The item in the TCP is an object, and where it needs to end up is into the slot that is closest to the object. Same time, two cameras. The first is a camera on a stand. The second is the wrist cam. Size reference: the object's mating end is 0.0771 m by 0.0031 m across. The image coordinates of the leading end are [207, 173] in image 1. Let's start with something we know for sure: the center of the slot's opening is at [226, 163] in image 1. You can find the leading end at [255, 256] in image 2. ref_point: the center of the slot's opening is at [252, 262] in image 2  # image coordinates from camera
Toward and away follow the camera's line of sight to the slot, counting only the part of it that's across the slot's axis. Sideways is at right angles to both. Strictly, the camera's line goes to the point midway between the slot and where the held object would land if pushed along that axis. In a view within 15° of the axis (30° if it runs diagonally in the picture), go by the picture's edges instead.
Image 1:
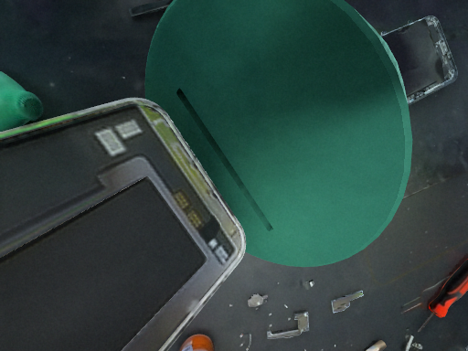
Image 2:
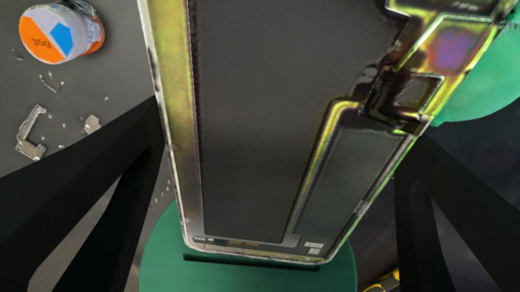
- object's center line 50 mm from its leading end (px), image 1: [67, 264]
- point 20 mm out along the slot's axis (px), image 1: [194, 184]
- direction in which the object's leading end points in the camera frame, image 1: [0.66, -0.49, 0.57]
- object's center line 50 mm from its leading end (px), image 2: [267, 211]
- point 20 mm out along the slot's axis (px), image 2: [255, 253]
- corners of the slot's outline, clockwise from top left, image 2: [183, 252], [319, 264], [319, 272], [181, 260]
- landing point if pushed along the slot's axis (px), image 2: [253, 261]
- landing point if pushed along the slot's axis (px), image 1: [224, 162]
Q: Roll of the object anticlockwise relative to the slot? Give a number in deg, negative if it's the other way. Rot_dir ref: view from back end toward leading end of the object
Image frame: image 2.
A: -2
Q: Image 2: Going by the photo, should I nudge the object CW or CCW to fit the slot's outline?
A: Nudge it 2° CCW.
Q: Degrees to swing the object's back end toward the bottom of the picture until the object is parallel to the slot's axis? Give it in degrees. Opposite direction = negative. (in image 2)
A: 7
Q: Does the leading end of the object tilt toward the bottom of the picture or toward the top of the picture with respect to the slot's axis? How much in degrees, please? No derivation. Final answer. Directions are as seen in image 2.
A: down, 7°
